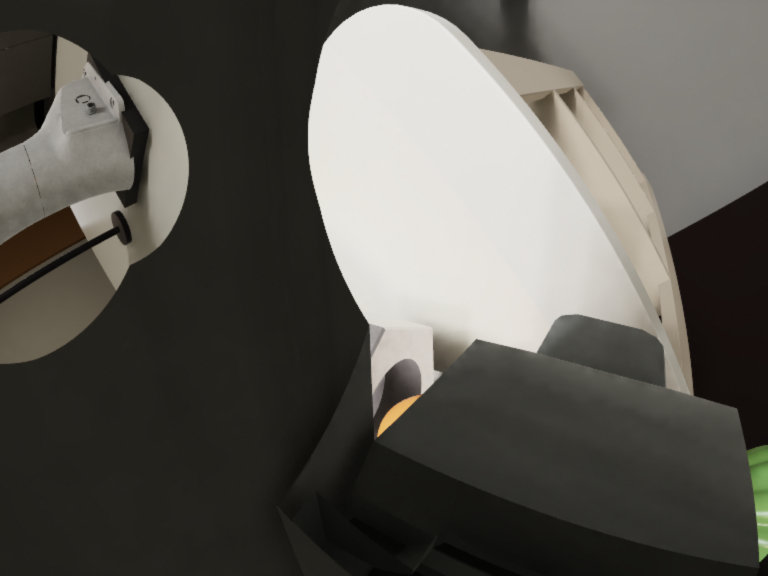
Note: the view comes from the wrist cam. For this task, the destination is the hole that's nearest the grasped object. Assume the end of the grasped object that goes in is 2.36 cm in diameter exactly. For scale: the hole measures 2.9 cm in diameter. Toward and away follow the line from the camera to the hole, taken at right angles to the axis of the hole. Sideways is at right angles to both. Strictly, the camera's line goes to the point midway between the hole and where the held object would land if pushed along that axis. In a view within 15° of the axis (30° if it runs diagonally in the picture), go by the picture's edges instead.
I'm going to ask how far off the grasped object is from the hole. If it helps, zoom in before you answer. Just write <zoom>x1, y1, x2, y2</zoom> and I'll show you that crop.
<zoom>250, 280, 490, 520</zoom>
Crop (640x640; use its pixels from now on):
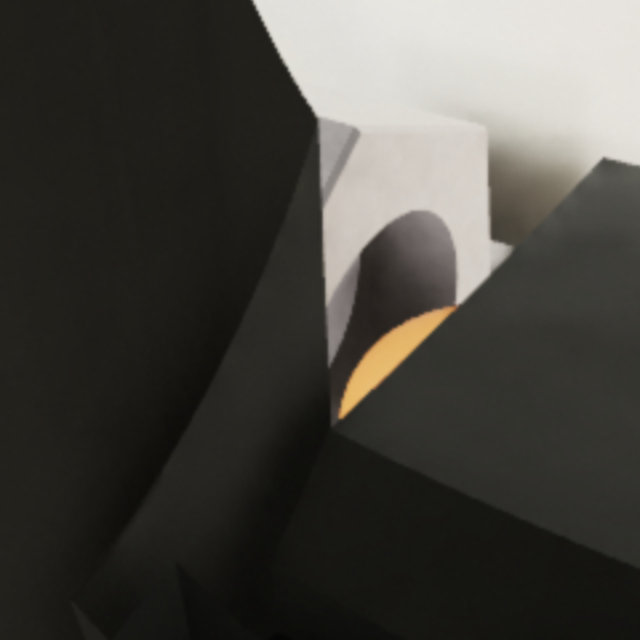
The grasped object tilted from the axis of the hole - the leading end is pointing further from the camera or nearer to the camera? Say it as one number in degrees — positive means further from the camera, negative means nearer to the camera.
-1
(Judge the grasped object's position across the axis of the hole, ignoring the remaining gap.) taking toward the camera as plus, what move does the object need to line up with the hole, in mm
-13 mm
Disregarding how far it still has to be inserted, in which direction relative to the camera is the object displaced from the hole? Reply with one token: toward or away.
toward
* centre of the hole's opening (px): (384, 356)
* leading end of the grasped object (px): (358, 388)
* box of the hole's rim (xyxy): [294, 209, 457, 495]
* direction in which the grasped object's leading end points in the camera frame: [-0.85, -0.17, 0.51]
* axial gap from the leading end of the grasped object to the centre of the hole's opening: 5 mm
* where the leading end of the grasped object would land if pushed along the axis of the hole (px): (310, 369)
